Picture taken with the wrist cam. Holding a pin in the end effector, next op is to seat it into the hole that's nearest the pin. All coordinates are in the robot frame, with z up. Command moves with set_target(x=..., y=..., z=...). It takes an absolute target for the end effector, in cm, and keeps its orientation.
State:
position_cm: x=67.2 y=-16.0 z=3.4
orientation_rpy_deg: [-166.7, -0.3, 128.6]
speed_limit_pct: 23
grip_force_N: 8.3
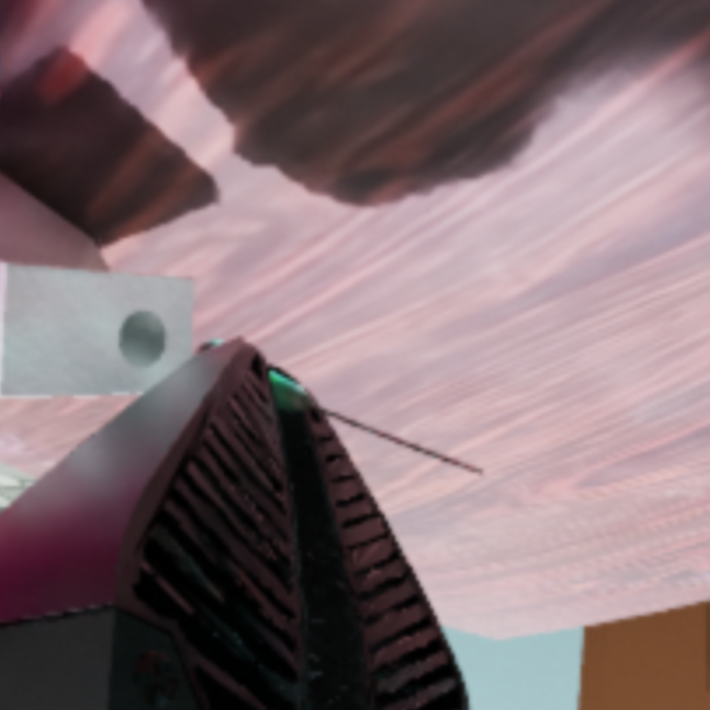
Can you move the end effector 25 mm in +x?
set_target(x=69.7, y=-16.0, z=3.4)
